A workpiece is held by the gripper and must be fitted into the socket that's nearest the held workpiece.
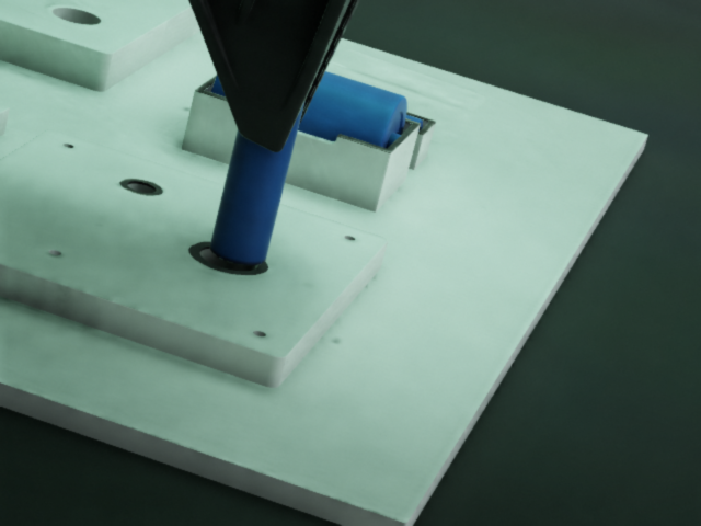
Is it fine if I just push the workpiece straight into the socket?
No. Move the workpiece 2.0 mm left. Then guide it straight in.
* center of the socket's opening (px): [229, 258]
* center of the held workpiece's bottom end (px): [237, 254]
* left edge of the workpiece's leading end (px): [209, 247]
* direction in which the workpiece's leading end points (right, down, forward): [-0.24, 0.91, 0.35]
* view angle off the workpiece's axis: 69 degrees
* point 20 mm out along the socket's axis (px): [245, 192]
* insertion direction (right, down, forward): [-0.24, 0.91, 0.35]
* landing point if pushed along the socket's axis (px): [236, 260]
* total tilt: 0 degrees
